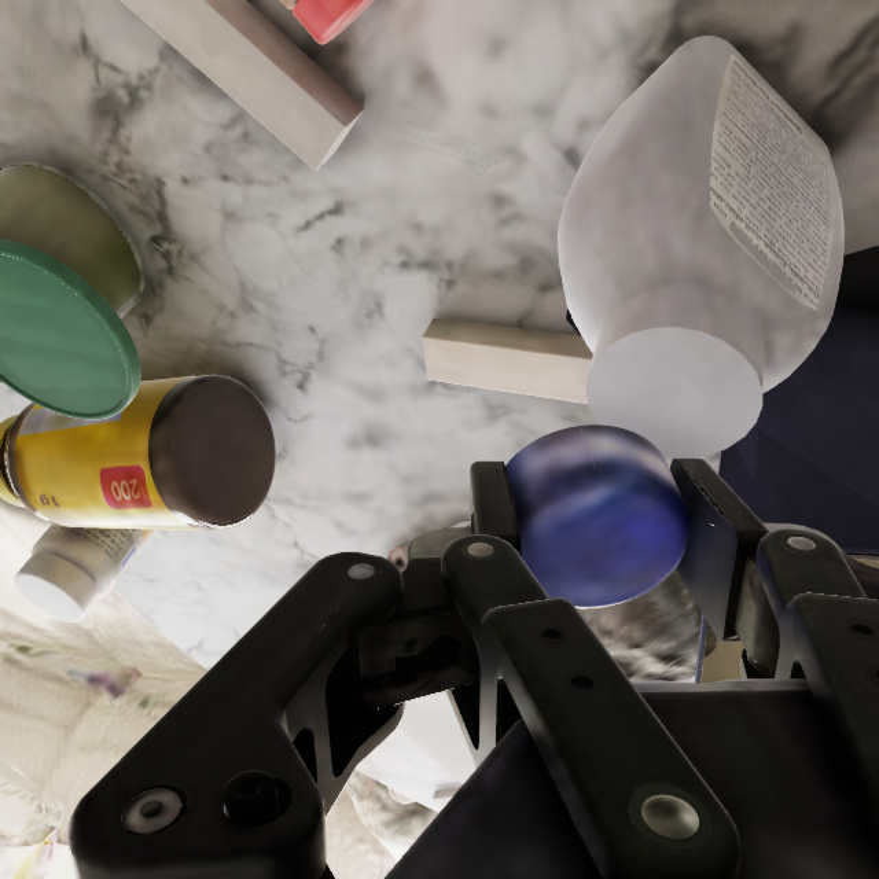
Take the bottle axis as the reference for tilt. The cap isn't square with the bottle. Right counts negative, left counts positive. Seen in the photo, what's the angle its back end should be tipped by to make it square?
19.2°
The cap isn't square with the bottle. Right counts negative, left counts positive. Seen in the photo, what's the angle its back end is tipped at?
-19.2°
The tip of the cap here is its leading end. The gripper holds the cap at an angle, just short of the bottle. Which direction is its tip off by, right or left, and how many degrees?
Left, 19.2 degrees
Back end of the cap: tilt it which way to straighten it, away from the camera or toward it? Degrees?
Away from the camera, 7.2°
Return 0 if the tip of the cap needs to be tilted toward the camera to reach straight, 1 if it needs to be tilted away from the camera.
0
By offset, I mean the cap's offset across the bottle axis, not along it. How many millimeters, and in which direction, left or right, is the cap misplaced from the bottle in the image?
13.2 mm, left
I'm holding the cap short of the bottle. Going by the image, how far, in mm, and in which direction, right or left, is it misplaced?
13.2 mm, left
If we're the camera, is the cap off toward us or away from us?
away from us
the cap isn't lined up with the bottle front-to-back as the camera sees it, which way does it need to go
forward, toward the camera
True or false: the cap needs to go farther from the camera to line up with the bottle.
False
